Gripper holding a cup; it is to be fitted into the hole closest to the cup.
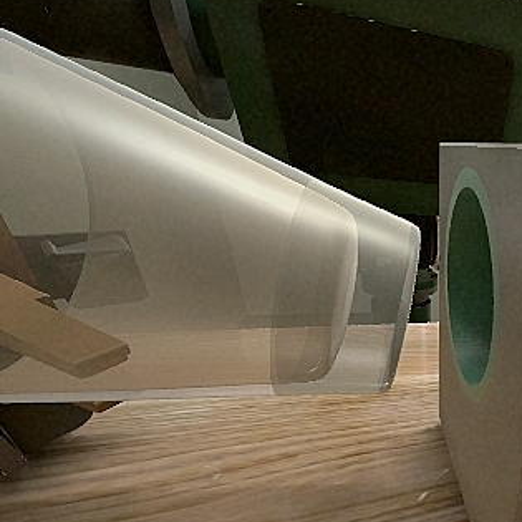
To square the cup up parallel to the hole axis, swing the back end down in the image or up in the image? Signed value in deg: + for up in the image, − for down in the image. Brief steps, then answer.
Leading end at [403, 311]
50 mm back along its center line: [233, 275]
If it were straight, that would be at [232, 315]
The difference has a component of 40.6 px up in the image
At about 3.35 px/mm, that's 40.6 / 3.35 = 12.1 mm
Its back end leans asin(12.1 / 50) = 14° that way, so its leading end points down in the image
Answer: -14

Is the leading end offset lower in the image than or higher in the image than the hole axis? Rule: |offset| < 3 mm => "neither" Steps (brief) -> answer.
Leading end at [403, 311], hole at [465, 291]
Gap along the axis ≈ 21.5 mm
Pushed straight in, it lands at [463, 309]
Its miss has a component of 18.6 px down in the image
Scale that way ≈ 2.74 px/mm
Offset = 18.6 / 2.74 = 6.8 mm
Answer: Lower
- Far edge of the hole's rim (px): [447, 293]
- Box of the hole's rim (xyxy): [447, 186, 493, 386]
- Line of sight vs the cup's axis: 86°
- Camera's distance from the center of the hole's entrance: 14.3 cm
